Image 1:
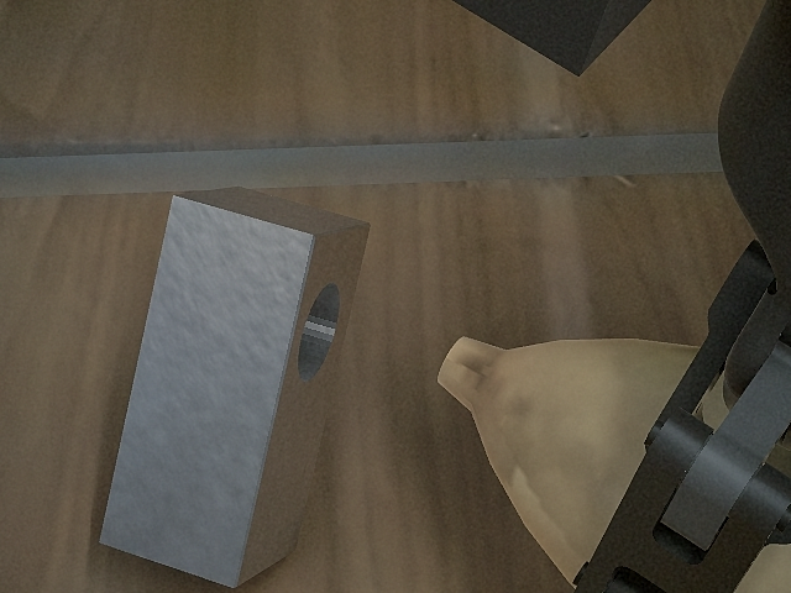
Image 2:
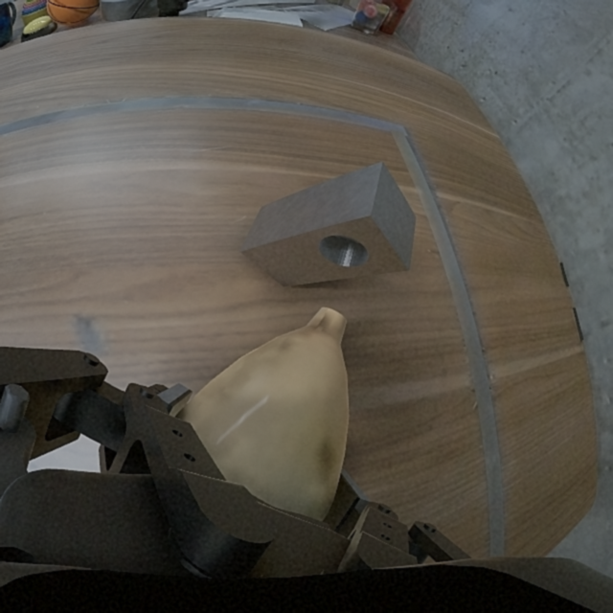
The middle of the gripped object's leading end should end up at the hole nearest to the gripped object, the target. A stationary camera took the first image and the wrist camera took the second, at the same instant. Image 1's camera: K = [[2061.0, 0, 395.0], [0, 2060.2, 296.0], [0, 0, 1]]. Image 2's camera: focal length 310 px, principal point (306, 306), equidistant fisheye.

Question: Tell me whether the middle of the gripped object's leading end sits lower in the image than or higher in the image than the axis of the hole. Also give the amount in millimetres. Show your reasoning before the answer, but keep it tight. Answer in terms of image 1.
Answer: Leading end at (448, 357), hole at (319, 332)
Gap along the axis ≈ 30.2 mm
Pushed straight in, it lands at (325, 321)
Its miss has a component of 12.2 px toward the top of the picture
Scale that way ≈ 4.37 px/mm
Offset = 12.2 / 4.37 = 2.8 mm
Answer: Higher, 2.8 mm
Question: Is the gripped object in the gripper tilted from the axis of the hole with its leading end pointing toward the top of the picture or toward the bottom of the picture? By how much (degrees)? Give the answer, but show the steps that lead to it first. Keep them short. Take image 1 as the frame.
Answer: Leading end at (448, 357)
50 mm back along its center line: (640, 467)
If it were straight, that would be at (661, 420)
The difference has a component of 50.9 px toward the bottom of the picture
At about 4.58 px/mm, that's 50.9 / 4.58 = 11.1 mm
Its tail end leans asin(11.1 / 50) = 13° that way, so its leading end points toward the top of the picture
Answer: Up, 13°
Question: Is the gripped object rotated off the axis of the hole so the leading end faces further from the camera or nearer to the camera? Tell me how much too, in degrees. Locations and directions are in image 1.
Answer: Further, 1°
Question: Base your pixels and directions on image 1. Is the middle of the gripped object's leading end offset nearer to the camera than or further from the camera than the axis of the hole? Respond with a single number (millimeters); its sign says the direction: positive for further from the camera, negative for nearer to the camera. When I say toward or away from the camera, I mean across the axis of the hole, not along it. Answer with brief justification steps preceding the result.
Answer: Image 1: leading end at (448, 357), hole at (319, 332)
Image 2: leading end at (334, 313), hole at (343, 251)
Let g be the gap along the axis, d the offset away from image 1's camera, and s the offset downward in image 1
s ≈ -2.8 mm
In image 1 it looks 29.5 mm out along the axis: 0.95 g + 0.3 d = 29.5
In image 2 it looks 3.7 mm across the axis (right is positive): 0.5 d - 0.87 s = 3.7
Solving: g = 30.3 mm, d = 2.5 mm
Answer: +2.5
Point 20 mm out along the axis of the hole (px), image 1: (400, 356)
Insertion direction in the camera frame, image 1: [-0.92, -0.27, 0.27]
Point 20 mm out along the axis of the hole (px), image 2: (332, 289)
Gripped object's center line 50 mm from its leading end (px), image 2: (275, 421)
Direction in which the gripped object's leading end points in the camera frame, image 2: [0.47, -0.83, 0.28]
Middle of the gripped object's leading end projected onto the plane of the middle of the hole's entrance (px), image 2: (350, 255)
